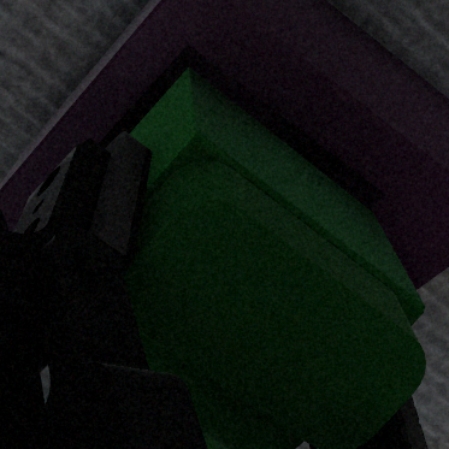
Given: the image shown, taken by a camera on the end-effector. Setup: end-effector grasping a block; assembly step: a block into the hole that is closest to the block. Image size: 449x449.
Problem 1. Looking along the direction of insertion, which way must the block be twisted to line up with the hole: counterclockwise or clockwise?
counterclockwise
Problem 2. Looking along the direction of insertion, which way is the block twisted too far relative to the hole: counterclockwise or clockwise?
clockwise
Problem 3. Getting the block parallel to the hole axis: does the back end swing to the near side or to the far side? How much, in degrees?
far side, 18°
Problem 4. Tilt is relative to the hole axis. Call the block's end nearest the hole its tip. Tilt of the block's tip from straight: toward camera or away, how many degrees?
Away, 18°
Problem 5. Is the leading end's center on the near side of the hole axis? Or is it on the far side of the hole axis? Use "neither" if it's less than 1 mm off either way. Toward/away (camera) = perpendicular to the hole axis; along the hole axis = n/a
neither
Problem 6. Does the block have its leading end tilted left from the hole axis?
yes
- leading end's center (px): (205, 232)
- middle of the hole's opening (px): (217, 190)
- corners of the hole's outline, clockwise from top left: (188, 44), (386, 194), (241, 312), (59, 186)
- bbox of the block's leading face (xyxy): [23, 66, 374, 383]
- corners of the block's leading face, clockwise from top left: (188, 66), (374, 213), (220, 383), (23, 252)
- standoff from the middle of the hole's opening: 14 mm
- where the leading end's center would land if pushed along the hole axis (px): (218, 192)
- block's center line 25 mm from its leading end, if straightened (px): (178, 318)
